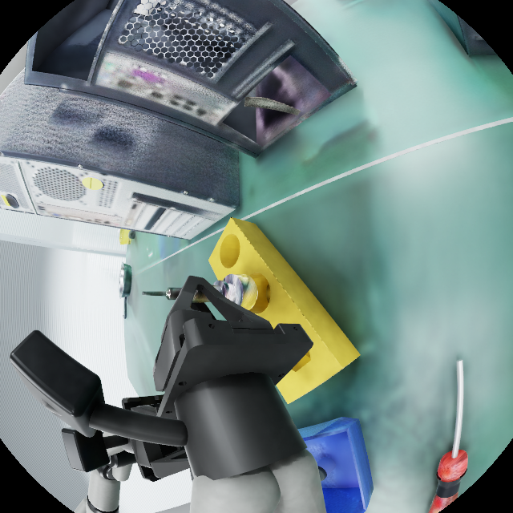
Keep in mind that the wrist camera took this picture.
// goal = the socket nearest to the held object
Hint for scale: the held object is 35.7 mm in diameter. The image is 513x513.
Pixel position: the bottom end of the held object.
[249, 292]
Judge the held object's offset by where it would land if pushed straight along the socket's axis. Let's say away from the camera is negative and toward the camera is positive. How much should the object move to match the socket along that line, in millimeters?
+3.9 mm
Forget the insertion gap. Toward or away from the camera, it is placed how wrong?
Too far away from the camera
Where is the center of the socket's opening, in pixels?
[255, 293]
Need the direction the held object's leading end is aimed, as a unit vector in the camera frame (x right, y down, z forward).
[0.72, 0.09, 0.69]
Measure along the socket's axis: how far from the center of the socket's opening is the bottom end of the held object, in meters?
0.0050 m
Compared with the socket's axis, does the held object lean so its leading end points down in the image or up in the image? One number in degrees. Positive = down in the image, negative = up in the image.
-1.5
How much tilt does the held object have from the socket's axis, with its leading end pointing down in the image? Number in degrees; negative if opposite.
-1.5
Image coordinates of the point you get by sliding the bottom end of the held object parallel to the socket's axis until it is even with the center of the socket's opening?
[252, 292]
